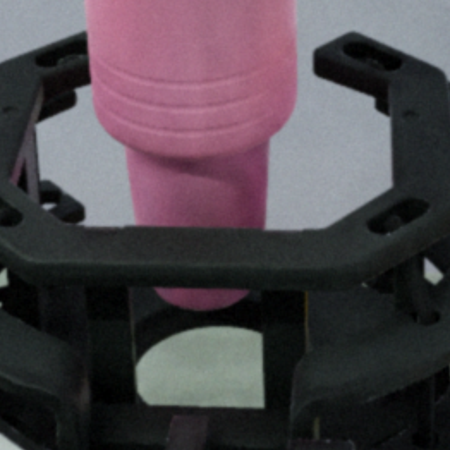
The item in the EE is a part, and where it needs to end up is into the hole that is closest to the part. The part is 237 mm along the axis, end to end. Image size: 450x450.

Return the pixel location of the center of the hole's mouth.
(214, 356)
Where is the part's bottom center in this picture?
(203, 283)
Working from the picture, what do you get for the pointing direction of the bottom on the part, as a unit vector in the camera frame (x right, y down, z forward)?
[0.08, 0.80, 0.59]
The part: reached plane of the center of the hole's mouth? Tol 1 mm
No
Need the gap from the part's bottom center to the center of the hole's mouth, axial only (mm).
11.2
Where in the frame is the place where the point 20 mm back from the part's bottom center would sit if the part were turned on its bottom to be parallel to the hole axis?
(201, 182)
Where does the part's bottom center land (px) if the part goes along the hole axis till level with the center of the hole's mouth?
(205, 338)
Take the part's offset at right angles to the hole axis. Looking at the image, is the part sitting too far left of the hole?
Yes
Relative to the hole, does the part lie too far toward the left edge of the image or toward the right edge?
It lies too far toward the left edge.
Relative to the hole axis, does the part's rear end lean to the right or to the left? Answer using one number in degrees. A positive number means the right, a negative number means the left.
-1
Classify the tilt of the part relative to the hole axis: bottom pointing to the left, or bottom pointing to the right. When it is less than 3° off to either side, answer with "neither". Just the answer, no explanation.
neither
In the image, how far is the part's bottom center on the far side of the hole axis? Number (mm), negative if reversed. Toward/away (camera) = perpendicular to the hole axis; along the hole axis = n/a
+4.9
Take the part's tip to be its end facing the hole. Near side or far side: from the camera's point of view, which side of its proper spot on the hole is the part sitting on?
Far side
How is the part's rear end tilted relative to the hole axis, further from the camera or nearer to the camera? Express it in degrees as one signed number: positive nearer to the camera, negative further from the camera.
+1
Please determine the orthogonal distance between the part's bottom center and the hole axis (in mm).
5.1
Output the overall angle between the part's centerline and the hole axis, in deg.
1
